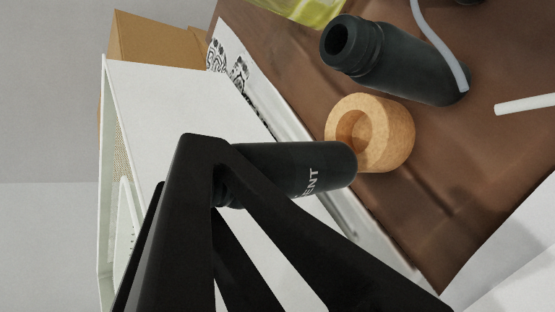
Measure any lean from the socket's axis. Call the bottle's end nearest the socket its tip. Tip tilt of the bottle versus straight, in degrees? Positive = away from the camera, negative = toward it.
+6°
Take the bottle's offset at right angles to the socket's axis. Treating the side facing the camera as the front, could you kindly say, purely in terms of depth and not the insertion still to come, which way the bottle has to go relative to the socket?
Toward the back
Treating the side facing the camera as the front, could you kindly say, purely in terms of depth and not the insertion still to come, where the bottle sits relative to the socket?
In front of it
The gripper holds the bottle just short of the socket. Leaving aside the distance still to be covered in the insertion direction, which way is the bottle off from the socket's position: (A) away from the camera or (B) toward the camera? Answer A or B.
B
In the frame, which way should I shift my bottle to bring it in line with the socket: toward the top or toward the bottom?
top
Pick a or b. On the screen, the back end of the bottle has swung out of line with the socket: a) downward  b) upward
a
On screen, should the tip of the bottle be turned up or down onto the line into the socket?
down
